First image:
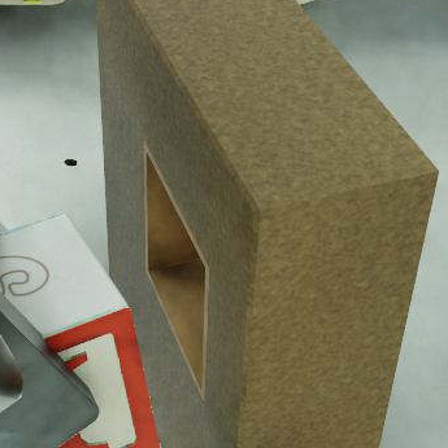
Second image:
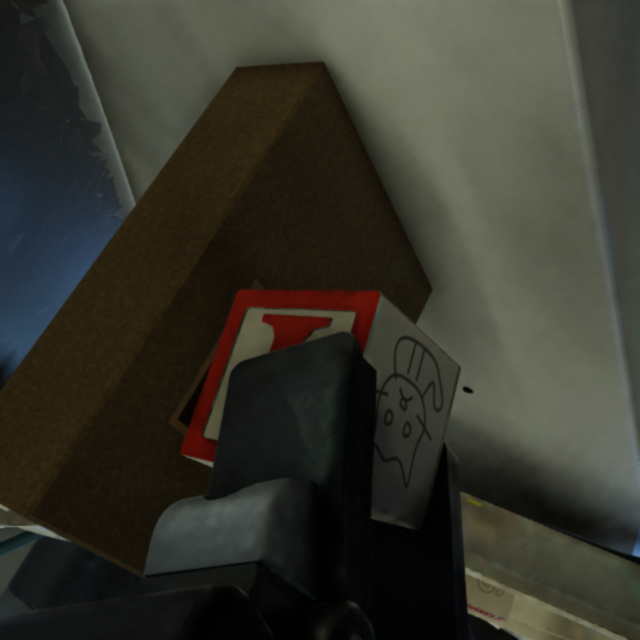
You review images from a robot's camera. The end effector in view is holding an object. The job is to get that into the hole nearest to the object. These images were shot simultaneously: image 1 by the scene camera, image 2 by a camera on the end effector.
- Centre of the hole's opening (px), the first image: (173, 269)
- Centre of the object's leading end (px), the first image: (112, 325)
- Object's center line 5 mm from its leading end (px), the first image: (83, 336)
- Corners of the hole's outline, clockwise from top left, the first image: (146, 151), (205, 268), (201, 391), (148, 271)
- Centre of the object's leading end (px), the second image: (262, 398)
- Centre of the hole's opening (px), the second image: (255, 390)
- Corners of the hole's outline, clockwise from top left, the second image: (255, 288), (317, 367), (255, 484), (177, 419)
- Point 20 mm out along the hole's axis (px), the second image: (331, 412)
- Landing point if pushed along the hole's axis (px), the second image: (201, 380)
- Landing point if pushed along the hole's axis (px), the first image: (203, 304)
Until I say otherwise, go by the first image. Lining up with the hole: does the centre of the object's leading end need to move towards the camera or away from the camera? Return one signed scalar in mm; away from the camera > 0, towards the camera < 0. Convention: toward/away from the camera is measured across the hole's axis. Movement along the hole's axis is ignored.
15.2
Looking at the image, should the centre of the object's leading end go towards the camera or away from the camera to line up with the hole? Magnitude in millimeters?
Away, 15.2 mm
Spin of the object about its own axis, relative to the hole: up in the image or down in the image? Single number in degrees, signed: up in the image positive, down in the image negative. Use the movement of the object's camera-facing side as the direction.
10
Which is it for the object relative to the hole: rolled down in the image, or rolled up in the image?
Up
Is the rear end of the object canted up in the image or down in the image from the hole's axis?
Down
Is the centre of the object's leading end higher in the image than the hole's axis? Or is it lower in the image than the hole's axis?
Lower
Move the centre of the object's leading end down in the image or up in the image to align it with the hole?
Up
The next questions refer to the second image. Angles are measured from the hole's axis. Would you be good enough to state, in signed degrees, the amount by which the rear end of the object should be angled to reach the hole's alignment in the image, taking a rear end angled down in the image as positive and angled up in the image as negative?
+6°
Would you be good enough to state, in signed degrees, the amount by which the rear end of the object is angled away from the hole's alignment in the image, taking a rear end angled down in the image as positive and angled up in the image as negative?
-6°
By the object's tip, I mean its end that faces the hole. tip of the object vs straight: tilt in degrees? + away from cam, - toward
+4°
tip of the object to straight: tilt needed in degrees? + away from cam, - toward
-4°
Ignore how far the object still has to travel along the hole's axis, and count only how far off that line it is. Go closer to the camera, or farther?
Farther.
